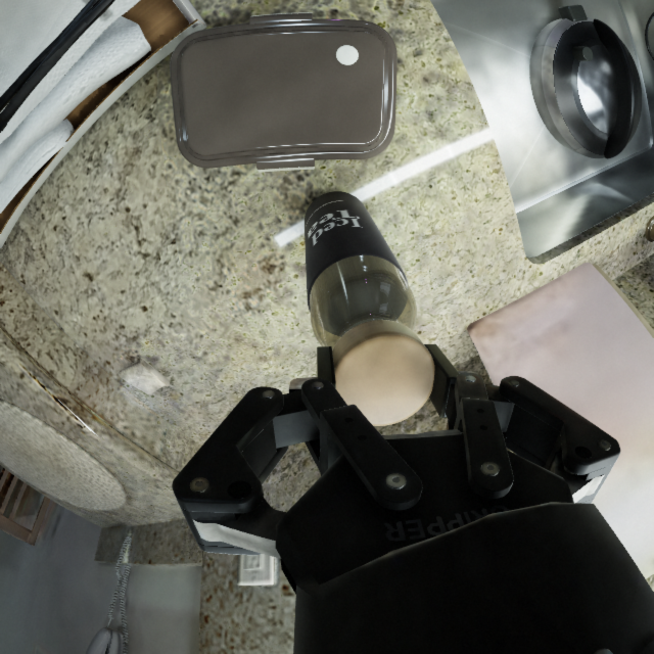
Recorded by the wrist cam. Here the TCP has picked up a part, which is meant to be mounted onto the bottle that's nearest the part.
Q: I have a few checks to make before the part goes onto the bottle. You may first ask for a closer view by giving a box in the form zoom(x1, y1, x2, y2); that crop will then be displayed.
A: zoom(300, 260, 450, 410)
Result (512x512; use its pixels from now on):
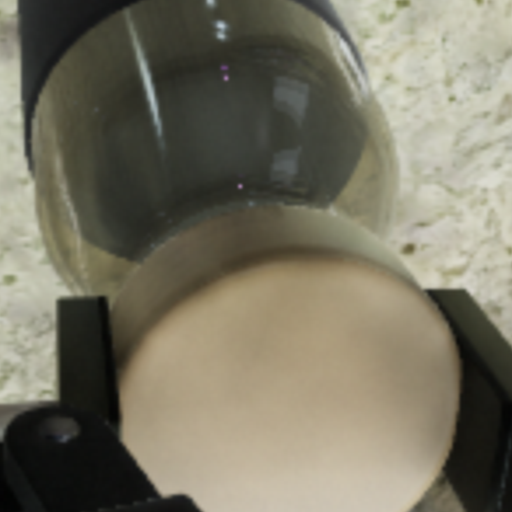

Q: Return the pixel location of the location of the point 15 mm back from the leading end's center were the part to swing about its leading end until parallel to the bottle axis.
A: [283, 429]

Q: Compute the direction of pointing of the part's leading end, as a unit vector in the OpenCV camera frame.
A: [-0.04, -0.34, 0.94]

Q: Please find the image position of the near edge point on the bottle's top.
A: [221, 203]

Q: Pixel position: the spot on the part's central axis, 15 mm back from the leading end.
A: [282, 404]

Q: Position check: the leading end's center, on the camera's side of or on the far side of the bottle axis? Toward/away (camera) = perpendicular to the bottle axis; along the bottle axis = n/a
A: Camera's side

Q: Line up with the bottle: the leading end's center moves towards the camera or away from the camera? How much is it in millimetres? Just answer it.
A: 3 mm away

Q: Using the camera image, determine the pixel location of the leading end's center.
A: [264, 356]

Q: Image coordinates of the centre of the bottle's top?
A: [248, 301]

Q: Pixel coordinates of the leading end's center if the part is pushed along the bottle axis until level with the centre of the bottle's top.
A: [245, 289]

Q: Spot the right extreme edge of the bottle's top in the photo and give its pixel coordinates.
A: [371, 267]

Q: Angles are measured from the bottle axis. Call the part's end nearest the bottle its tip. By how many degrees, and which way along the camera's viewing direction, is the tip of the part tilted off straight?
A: 16.7° away from the camera

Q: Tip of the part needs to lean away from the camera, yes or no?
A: No

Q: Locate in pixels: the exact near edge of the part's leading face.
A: [220, 208]

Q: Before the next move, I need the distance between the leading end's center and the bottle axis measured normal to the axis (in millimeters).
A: 3
